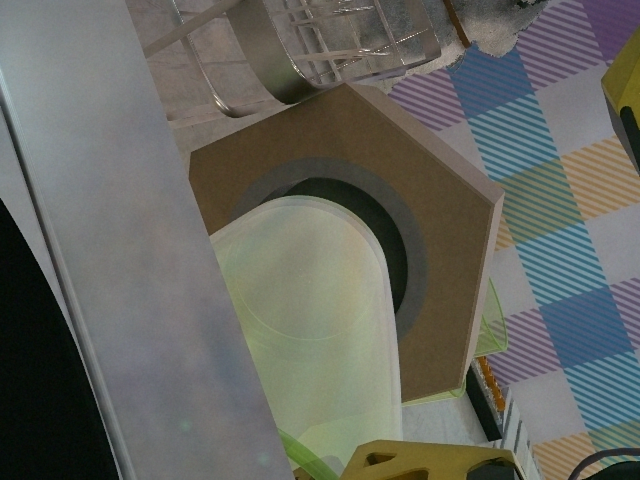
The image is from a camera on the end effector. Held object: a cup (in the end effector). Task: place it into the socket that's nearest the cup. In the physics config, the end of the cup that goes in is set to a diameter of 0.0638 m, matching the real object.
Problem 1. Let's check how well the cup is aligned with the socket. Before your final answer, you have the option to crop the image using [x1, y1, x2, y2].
[100, 90, 440, 430]
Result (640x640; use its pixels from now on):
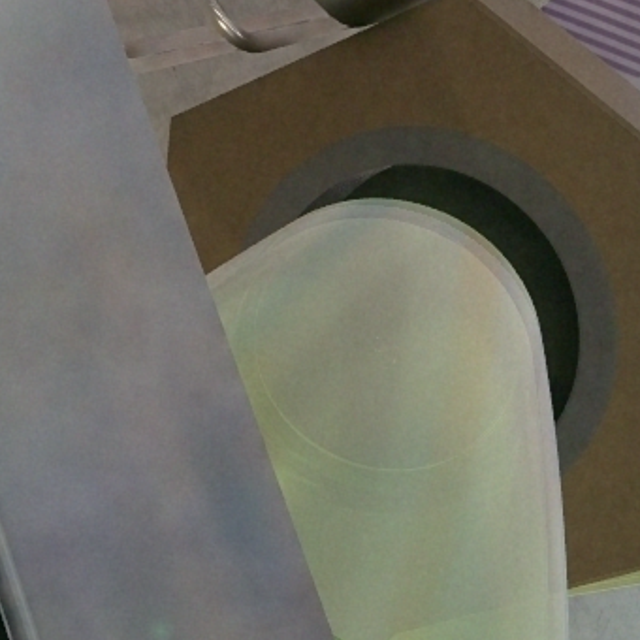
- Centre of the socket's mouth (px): x=414, y=331
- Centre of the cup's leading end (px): x=386, y=346
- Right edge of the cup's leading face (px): x=543, y=348
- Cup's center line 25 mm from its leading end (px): x=358, y=404
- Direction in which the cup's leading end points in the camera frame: [0.17, -0.34, 0.92]
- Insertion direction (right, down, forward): [0.32, -0.17, 0.93]
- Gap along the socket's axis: 16.5 mm
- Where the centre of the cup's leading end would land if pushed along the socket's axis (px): x=415, y=328

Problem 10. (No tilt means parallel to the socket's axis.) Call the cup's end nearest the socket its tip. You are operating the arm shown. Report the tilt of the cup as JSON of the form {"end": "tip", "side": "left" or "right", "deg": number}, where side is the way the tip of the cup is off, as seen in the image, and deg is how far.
{"end": "tip", "side": "left", "deg": 9.1}

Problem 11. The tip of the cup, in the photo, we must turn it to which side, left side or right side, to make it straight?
right

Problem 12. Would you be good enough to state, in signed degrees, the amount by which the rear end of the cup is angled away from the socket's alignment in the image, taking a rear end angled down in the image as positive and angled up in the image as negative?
+10.0°

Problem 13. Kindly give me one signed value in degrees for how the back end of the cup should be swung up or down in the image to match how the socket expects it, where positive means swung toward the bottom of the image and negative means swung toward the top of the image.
-10.0°
